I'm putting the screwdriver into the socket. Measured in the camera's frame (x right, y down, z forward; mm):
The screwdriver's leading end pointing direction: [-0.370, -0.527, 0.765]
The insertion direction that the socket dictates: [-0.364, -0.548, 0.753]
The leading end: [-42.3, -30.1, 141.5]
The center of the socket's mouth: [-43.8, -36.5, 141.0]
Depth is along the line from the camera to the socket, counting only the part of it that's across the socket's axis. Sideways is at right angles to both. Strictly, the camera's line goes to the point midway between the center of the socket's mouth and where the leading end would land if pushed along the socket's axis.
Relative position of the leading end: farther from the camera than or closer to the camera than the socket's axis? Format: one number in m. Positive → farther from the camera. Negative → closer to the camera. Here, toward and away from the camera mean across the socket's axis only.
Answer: +0.005
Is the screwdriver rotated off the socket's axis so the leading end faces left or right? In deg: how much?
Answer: 1 deg left
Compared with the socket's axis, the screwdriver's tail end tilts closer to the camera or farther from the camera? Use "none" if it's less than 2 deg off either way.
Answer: none
